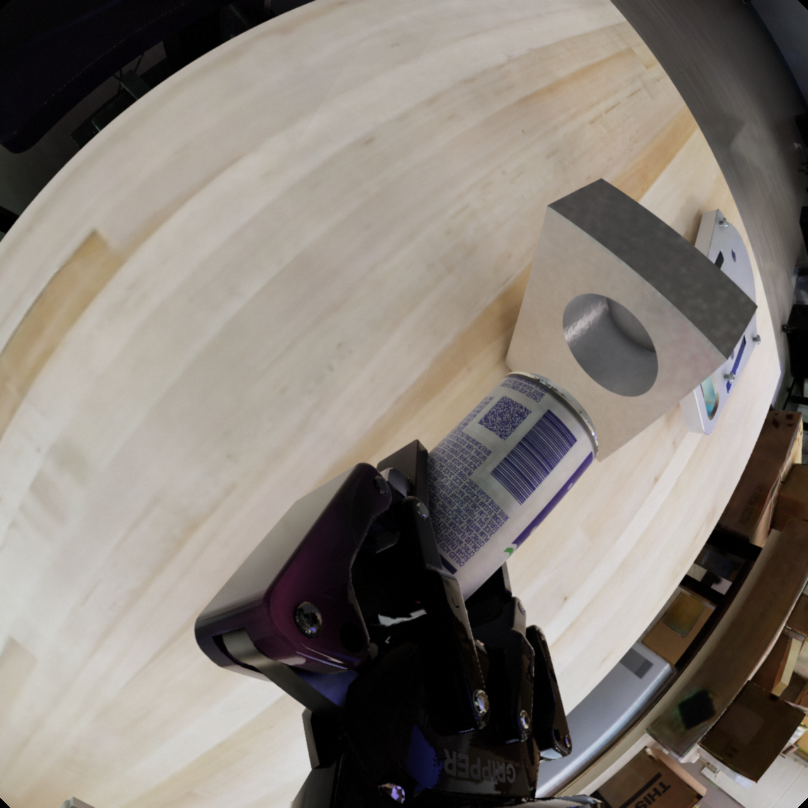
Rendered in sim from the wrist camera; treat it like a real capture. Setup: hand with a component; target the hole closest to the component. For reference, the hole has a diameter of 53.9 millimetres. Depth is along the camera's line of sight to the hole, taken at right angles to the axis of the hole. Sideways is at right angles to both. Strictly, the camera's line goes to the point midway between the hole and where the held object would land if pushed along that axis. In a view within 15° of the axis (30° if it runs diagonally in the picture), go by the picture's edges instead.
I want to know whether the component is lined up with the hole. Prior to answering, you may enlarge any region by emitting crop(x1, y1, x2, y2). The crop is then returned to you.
crop(360, 260, 710, 610)
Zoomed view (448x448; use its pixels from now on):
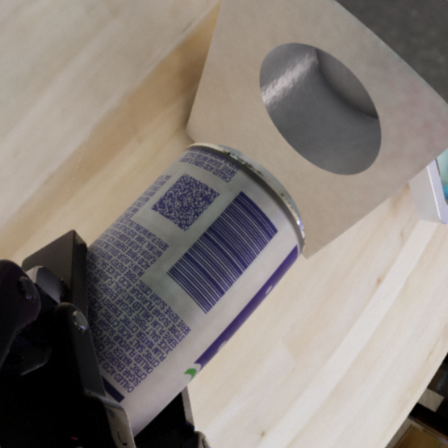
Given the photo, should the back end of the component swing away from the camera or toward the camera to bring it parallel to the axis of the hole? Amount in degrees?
Toward, 4°
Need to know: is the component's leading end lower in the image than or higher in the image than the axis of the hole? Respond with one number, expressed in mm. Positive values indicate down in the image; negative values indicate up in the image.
5.0
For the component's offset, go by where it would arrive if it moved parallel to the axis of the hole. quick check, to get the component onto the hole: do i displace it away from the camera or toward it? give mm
toward the camera, 11.5 mm
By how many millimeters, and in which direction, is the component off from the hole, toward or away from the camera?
11.5 mm away from the camera
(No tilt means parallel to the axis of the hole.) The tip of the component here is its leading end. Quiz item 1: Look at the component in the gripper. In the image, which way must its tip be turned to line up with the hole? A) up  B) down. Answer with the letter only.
B
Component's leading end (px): [251, 193]
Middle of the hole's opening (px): [316, 112]
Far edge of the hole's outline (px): [286, 141]
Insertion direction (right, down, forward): [0.79, -0.58, 0.19]
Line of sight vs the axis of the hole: 50°
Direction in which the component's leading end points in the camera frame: [0.72, -0.68, 0.15]
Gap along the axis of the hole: 36.1 mm
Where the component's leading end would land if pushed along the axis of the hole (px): [312, 135]
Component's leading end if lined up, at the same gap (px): [253, 170]
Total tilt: 7°
